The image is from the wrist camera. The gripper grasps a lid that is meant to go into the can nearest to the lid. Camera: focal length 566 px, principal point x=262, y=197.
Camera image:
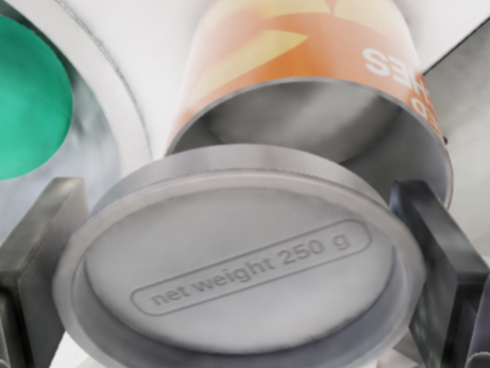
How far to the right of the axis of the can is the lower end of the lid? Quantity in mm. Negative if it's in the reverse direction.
-12.4

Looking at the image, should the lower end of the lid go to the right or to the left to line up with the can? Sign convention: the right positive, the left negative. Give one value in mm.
12.4

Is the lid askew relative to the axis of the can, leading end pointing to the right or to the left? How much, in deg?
Left, 5°

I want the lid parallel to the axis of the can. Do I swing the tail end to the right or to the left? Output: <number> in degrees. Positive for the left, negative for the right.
5

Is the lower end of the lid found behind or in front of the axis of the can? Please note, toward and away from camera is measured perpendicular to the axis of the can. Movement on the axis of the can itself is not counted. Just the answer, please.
In front

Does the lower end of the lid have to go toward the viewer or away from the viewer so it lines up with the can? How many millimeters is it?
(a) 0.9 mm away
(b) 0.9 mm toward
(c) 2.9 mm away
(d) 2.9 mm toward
c
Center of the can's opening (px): x=303, y=201
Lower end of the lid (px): x=241, y=268
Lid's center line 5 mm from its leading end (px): x=242, y=289
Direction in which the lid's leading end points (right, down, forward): [-0.04, -0.69, 0.72]
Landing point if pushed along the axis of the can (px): x=248, y=190
